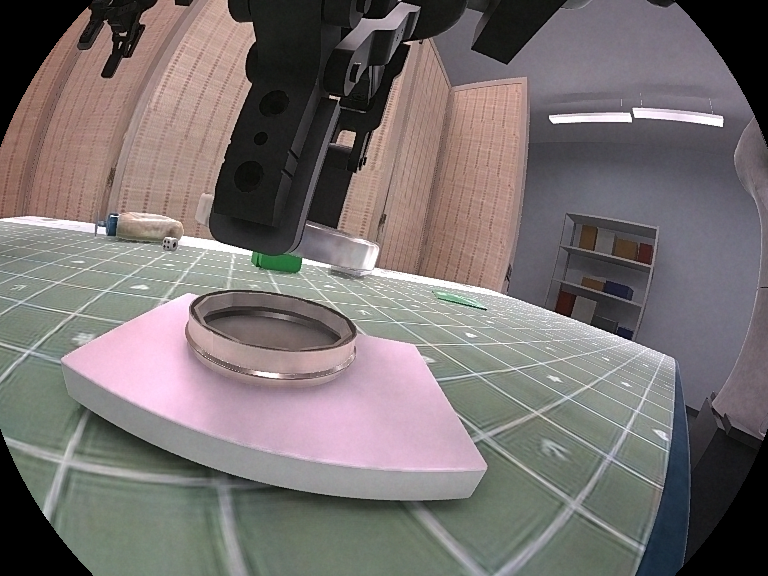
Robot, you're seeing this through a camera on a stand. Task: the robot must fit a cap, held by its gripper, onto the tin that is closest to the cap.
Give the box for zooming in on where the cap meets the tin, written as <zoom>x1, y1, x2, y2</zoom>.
<zoom>160, 100, 450, 390</zoom>
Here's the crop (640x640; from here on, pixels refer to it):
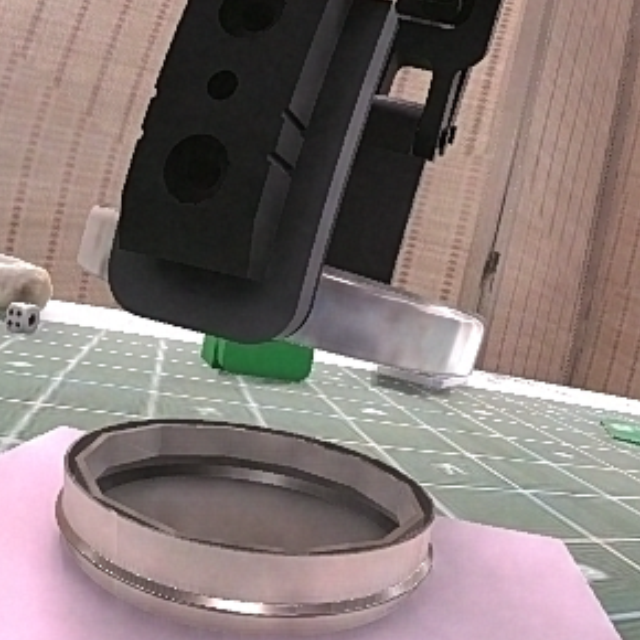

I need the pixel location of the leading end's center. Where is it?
x=276, y=310

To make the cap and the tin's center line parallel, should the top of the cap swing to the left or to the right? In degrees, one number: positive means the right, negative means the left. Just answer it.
-5

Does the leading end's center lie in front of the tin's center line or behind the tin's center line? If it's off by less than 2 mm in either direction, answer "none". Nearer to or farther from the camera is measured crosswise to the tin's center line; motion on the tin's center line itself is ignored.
none

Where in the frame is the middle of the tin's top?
x=251, y=471

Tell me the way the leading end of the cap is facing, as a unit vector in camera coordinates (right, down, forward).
[-0.32, 0.94, 0.14]

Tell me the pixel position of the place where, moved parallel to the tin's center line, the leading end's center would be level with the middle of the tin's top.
x=249, y=469

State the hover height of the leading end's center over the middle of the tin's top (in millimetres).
27.1

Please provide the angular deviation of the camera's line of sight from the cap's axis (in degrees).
85

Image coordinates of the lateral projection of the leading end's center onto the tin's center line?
x=278, y=311
